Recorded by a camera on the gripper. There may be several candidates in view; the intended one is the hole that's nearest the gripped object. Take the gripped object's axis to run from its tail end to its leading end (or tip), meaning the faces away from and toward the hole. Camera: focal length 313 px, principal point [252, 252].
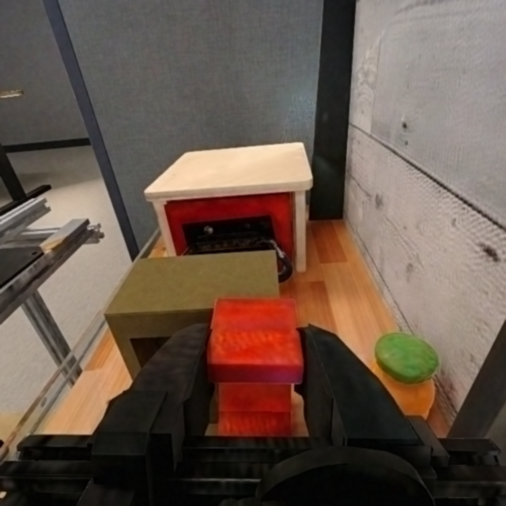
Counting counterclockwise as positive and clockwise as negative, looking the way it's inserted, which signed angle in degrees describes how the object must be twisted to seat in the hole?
4°
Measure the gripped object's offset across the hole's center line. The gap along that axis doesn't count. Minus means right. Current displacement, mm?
-30 mm
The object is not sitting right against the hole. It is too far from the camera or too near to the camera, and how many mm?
Too near to the camera, by 27 mm.
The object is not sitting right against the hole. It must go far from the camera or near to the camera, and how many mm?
Far from the camera, by 27 mm.
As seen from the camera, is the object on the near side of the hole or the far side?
near
